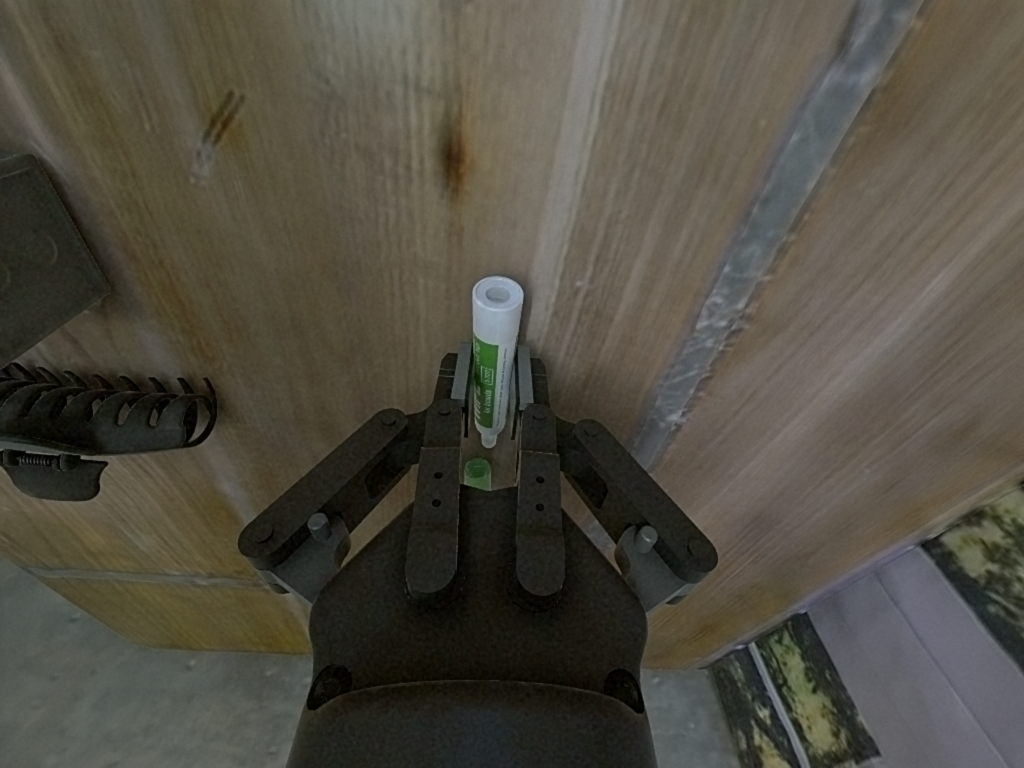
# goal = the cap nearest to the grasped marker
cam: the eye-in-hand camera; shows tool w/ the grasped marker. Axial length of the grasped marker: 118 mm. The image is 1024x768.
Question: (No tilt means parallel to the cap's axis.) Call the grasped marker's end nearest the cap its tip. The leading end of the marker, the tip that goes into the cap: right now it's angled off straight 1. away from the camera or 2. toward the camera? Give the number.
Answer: 1
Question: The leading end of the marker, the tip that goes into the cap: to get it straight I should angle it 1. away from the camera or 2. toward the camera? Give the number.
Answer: 2
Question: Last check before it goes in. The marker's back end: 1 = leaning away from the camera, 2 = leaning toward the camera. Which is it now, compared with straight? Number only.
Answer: 2
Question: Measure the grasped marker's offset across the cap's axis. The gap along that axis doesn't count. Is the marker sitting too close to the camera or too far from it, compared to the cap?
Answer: Too far
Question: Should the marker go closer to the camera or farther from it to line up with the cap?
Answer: Closer
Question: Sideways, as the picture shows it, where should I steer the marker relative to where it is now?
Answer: Further left
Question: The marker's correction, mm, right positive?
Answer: -5.4 mm
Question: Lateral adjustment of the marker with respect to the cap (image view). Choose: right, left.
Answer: Left
